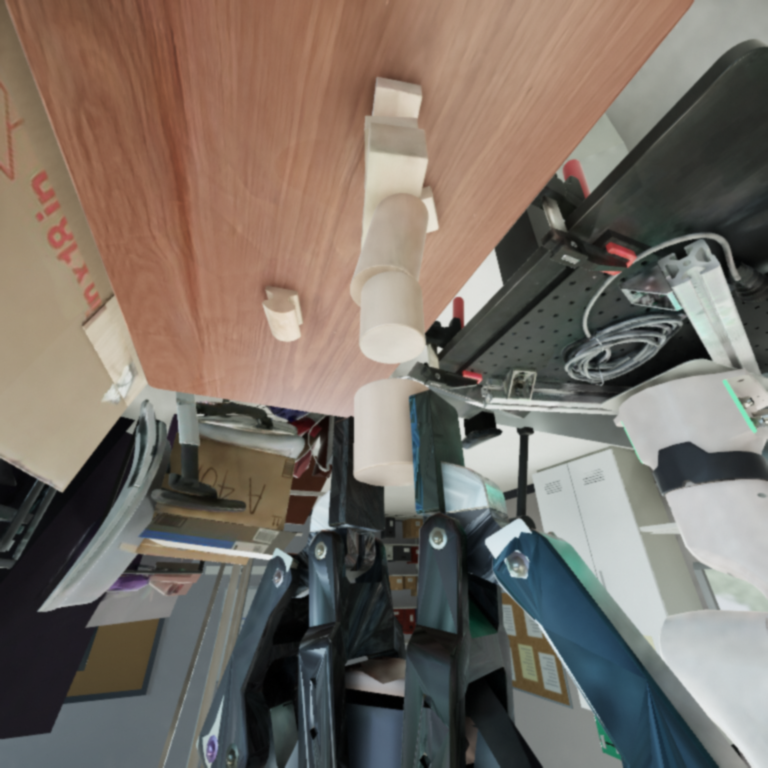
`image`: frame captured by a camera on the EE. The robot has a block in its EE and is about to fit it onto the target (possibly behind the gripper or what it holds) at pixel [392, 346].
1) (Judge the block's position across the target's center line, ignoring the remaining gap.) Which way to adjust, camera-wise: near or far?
Far.
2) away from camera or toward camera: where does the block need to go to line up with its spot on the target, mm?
away from camera, 7.0 mm
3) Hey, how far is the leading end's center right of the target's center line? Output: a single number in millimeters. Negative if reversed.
-0.3
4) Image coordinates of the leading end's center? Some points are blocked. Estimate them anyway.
[392, 396]
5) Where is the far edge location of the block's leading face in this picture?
[393, 413]
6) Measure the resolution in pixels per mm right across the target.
2.3
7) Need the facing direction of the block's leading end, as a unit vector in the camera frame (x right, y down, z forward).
[-0.03, -0.87, 0.49]
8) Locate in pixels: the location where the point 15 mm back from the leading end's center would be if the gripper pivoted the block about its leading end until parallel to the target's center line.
[393, 435]
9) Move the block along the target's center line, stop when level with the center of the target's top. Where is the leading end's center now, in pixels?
[391, 336]
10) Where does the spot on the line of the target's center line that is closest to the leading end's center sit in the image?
[394, 405]
